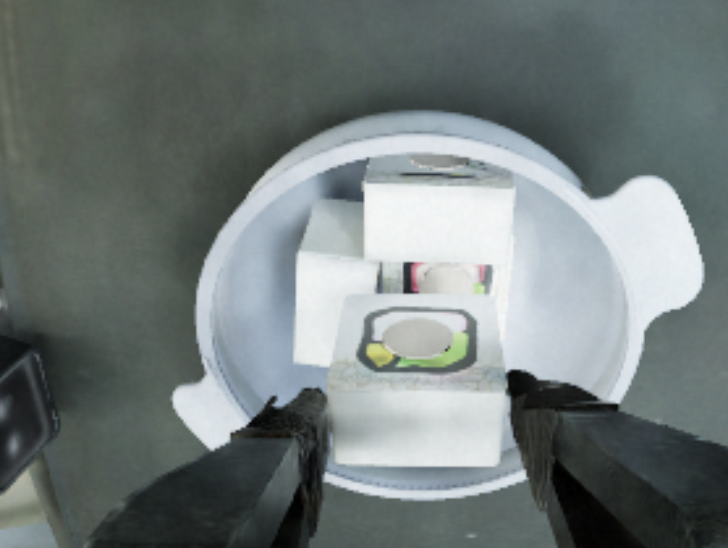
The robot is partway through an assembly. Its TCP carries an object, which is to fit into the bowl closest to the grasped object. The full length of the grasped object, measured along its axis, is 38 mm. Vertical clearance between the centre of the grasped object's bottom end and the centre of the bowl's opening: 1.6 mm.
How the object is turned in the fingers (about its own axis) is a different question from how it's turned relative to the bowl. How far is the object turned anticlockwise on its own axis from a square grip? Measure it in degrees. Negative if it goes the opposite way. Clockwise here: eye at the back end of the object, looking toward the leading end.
0
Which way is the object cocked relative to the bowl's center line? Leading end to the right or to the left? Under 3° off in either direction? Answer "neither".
neither
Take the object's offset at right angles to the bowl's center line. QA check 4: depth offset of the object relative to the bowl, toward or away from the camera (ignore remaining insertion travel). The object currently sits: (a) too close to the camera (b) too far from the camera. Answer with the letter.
a
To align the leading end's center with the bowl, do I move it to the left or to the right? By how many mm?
0 mm
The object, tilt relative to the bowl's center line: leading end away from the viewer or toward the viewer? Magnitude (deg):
1° away
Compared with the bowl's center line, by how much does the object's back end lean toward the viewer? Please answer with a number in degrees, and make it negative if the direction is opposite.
+1
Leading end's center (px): x=419, y=330
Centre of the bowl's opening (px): x=420, y=351
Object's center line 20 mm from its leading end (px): x=418, y=378
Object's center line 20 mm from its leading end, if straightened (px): x=418, y=379
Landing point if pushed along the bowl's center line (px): x=419, y=326
